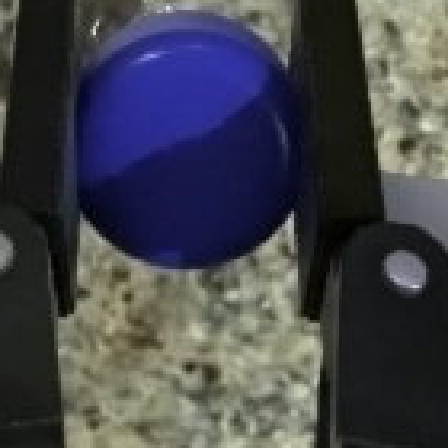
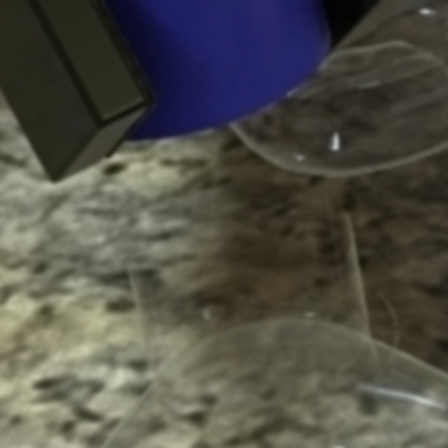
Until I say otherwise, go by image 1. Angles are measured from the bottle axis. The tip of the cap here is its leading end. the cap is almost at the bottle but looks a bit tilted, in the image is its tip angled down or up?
its tip is angled up.
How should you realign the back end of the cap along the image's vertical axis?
Tilt it up
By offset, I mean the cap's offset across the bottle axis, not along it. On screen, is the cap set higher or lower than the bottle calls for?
lower
